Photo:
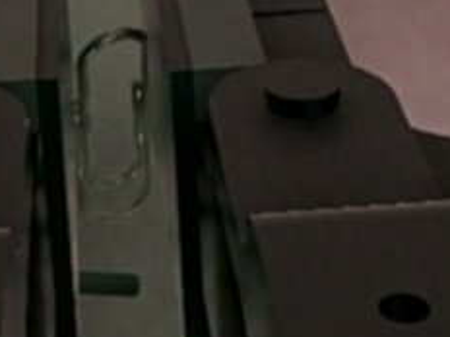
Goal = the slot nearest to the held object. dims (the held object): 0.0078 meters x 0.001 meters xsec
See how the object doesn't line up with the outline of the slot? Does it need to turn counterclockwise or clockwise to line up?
clockwise

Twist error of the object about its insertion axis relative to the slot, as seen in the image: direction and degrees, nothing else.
counterclockwise 25°

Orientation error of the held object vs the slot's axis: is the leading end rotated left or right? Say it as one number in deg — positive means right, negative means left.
1

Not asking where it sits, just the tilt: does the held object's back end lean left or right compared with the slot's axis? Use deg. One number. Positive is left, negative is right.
1

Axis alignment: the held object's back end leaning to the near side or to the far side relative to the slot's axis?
near side

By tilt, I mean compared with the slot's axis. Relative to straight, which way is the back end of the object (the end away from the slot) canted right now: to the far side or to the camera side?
Camera side

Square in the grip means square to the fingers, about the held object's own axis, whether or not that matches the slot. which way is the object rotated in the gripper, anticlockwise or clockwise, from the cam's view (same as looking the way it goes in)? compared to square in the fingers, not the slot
anticlockwise

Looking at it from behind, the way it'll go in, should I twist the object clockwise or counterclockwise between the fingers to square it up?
clockwise
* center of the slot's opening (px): (92, 283)
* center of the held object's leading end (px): (117, 218)
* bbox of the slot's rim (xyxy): [45, 269, 140, 297]
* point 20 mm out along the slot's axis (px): (87, 159)
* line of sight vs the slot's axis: 33°
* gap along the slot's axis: 10.4 mm
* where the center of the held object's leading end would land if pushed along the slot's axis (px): (119, 280)
